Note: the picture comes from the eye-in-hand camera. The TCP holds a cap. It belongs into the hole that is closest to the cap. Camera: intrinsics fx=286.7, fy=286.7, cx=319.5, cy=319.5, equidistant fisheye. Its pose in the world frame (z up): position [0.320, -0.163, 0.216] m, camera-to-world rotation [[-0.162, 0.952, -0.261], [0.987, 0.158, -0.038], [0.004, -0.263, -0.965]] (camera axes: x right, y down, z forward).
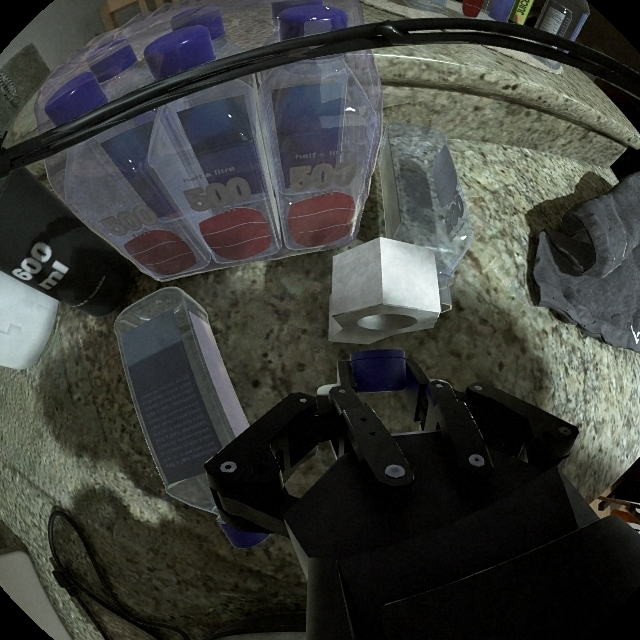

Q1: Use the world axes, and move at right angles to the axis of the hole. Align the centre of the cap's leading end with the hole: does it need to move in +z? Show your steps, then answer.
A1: Move right ≈ 5.9 mm, along [-0.12, 0.97, 0.22]
Move away from the camera ≈ -10.1 mm, along [-0.03, 0.22, -0.98]
z: 5.9 × 0.22 + -10.1 × -0.98 = 11.2 mm
So: yes
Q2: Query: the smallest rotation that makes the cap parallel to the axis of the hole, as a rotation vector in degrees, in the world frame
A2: [0, 0, -3]
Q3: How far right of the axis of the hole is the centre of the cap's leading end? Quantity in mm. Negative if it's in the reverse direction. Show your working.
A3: Leading end at (377, 353), hole at (387, 322)
Gap along the axis ≈ 15.7 mm
Pushed straight in, it lands at (377, 327)
Its miss has a component of 10.3 px left
Scale that way ≈ 1.75 px/mm
Offset = 10.3 / 1.75 = 5.9 mm
So: -5.9
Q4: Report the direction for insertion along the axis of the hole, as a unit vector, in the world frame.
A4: [-0.99, -0.13, 0.00]
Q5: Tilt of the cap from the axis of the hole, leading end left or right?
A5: left
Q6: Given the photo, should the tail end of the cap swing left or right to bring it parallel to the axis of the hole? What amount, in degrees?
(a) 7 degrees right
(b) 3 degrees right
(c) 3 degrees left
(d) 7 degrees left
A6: c
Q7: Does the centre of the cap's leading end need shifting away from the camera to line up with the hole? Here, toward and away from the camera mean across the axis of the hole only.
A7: no
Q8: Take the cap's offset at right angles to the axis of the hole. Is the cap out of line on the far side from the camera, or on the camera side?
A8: On the far side from the camera, 10.1 mm.
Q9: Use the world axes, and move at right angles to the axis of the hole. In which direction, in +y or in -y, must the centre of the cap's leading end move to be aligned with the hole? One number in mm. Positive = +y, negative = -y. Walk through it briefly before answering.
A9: Move right ≈ 5.9 mm, along [-0.12, 0.97, 0.22]
Move away from the camera ≈ -10.1 mm, along [-0.03, 0.22, -0.98]
y: 5.9 × 0.97 + -10.1 × 0.22 = 3.5 mm
So: 3.5
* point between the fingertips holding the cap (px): (375, 372)
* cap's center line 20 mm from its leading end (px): (378, 388)
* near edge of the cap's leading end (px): (376, 349)
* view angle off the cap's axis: 82 degrees
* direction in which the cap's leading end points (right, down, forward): [-0.02, -0.96, 0.26]
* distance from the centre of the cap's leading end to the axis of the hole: 11.7 mm
